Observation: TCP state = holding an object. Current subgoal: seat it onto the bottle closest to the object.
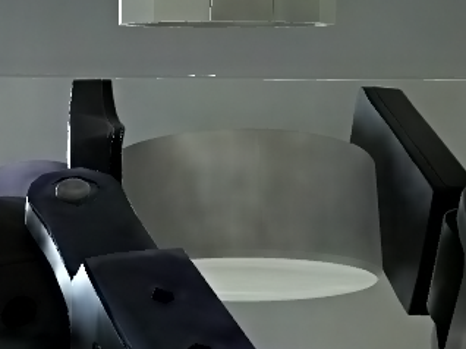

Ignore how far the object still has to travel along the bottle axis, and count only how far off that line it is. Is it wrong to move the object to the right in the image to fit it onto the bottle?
Yes

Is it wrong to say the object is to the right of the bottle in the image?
No

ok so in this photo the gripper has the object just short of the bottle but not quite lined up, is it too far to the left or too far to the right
too far to the right

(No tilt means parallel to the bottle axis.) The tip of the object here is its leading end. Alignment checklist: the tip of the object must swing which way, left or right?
right

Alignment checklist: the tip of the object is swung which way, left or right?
left

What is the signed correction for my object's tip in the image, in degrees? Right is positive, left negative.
3°

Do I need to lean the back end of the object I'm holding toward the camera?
No.

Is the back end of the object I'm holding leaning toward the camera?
Yes.
